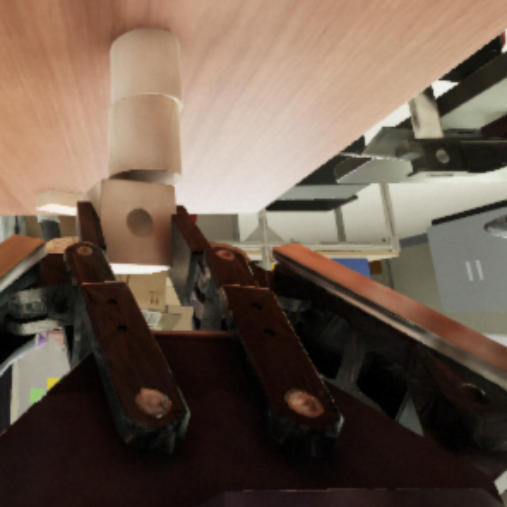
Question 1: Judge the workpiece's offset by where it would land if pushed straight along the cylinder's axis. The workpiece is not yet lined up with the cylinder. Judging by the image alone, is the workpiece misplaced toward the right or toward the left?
Toward the left
